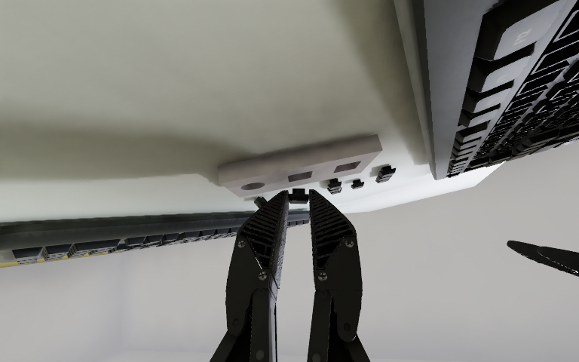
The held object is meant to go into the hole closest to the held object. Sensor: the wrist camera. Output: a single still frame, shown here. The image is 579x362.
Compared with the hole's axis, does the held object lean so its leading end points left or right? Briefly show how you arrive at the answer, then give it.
Leading end at (298, 190)
10 mm back along its center line: (298, 202)
If it were straight, that would be at (301, 201)
The difference has a component of 2.7 px left
At about 1.25 px/mm, that's 2.7 / 1.25 = 2.2 mm
Its rear end leans asin(2.2 / 10) = 13° that way, so its leading end points right
Final answer: Right
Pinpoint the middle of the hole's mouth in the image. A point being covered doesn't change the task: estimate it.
(300, 176)
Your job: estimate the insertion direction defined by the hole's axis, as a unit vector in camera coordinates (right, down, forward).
[-0.20, -0.95, 0.26]
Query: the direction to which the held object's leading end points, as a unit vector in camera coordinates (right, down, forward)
[0.02, -0.95, 0.30]
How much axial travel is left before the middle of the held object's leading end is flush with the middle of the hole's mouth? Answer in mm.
10.2 mm
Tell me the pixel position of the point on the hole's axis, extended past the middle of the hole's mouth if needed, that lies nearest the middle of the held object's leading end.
(302, 188)
